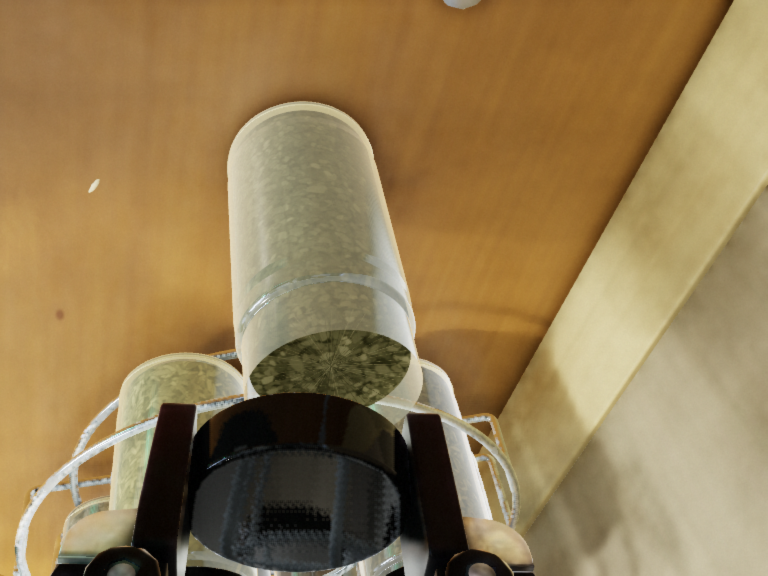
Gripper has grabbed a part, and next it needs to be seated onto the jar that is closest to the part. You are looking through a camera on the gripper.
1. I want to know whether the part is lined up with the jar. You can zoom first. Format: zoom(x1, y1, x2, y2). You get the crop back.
zoom(100, 216, 460, 576)
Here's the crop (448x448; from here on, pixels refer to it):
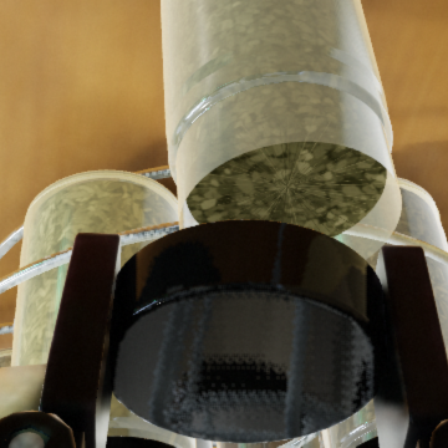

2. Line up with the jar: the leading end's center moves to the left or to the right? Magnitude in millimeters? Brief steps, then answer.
Leading end at [248, 306], jar at [287, 186]
Gap along the axis ≈ 23.4 mm
Pushed straight on, it lands at [237, 199]
Its miss has a component of 50.8 px to the left
Scale that way ≈ 5.53 px/mm
Offset = 50.8 / 5.53 = 9.2 mm
Answer: Right, 9.2 mm

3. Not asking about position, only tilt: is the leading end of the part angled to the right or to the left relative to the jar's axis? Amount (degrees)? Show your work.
Leading end at [248, 306]
10 mm back along its center line: [246, 358]
If it were straight, that would be at [254, 358]
The difference has a component of 7.1 px to the left
At about 6.34 px/mm, that's 7.1 / 6.34 = 1.1 mm
Its rear end leans asin(1.1 / 10) = 6° that way, so its leading end points to the right
Answer: Right, 6°

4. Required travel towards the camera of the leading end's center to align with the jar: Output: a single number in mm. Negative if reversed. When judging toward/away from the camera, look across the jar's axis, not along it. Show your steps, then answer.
Leading end at [248, 306], jar at [287, 186]
Gap along the axis ≈ 23.4 mm
Pushed straight on, it lands at [237, 199]
Its miss has a component of 6.6 px further from the camera
Scale that way ≈ 3.61 px/mm
Offset = 6.6 / 3.61 = 1.8 mm
Answer: 1.8
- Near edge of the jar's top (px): [280, 114]
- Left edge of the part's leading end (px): [112, 313]
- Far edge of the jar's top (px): [293, 249]
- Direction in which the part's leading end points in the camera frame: [-0.05, -0.68, 0.73]
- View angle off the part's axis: 55°
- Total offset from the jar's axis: 9.4 mm
